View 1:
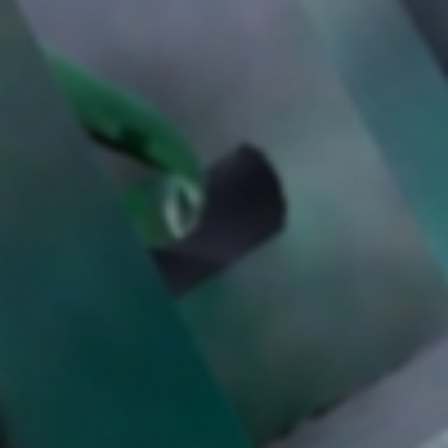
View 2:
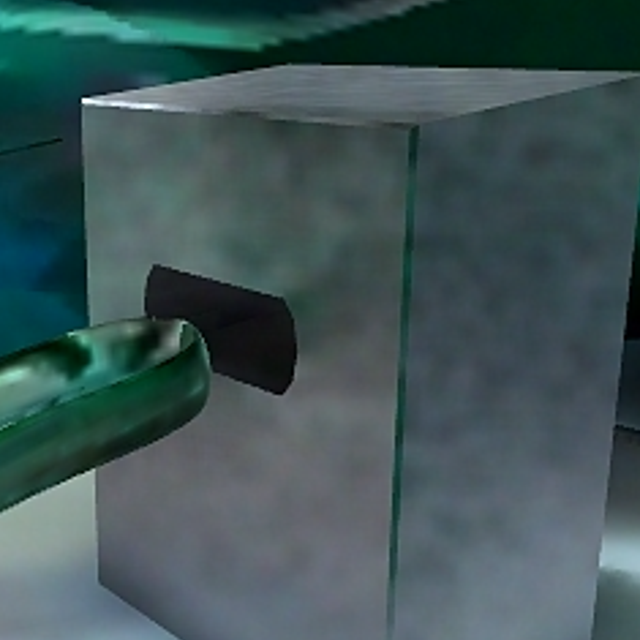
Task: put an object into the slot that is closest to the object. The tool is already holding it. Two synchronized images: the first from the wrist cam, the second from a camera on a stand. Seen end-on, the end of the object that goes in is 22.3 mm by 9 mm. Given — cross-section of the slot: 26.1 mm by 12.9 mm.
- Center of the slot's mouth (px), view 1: [193, 233]
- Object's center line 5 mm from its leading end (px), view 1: [151, 198]
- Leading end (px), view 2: [193, 350]
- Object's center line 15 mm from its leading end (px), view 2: [103, 387]

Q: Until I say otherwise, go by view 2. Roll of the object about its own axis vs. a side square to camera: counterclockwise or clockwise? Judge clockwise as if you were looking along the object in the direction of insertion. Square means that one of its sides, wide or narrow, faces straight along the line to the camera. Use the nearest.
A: Clockwise
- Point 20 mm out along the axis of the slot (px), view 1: [93, 206]
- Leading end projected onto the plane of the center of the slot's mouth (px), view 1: [189, 212]
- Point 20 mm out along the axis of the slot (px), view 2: [95, 363]

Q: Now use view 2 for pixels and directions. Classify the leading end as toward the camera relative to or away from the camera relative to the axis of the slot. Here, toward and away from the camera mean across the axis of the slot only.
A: Away

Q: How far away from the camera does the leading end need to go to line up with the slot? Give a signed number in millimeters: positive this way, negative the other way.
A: -1.8
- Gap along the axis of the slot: 3.1 mm
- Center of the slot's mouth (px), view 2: [214, 326]
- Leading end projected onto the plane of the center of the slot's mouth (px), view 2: [210, 345]
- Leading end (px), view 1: [175, 208]

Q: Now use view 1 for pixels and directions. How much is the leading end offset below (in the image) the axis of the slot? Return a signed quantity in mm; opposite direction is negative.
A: -2.4
